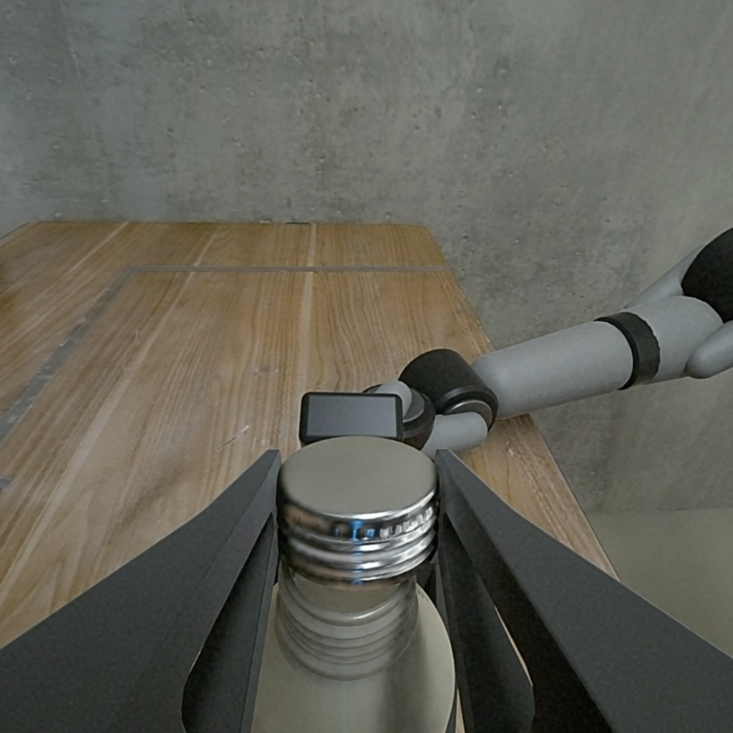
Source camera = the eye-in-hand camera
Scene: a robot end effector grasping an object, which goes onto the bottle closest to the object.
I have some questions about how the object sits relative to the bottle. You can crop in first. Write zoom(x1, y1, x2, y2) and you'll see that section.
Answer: zoom(170, 400, 480, 710)
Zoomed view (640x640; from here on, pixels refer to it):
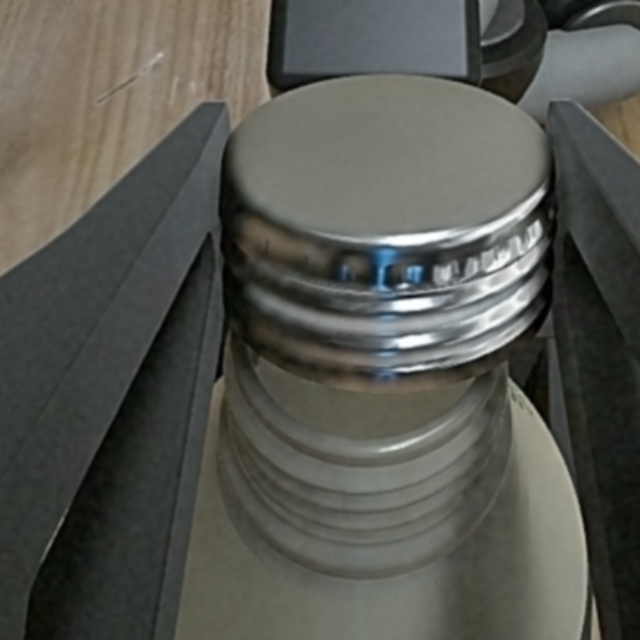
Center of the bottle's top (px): (368, 317)
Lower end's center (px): (387, 271)
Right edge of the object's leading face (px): (552, 271)
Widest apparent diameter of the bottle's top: 278 px
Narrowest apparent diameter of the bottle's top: 246 px
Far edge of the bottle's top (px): (372, 207)
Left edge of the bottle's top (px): (229, 314)
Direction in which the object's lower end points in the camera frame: [-0.01, 0.96, 0.29]
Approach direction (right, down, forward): [-0.03, 0.83, 0.56]
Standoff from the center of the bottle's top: 7.4 mm
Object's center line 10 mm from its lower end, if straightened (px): (390, 214)
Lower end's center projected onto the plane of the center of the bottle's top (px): (386, 310)
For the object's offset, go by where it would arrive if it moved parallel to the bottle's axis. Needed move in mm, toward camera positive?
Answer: 1.0 mm
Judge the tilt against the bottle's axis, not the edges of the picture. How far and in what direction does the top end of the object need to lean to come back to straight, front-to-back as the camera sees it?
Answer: 17° toward the camera
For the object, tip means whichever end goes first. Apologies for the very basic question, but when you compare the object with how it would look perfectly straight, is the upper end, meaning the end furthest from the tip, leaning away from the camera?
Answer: Yes
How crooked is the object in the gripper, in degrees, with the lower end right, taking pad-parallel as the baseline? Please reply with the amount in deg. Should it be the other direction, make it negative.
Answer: 0
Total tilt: 17°
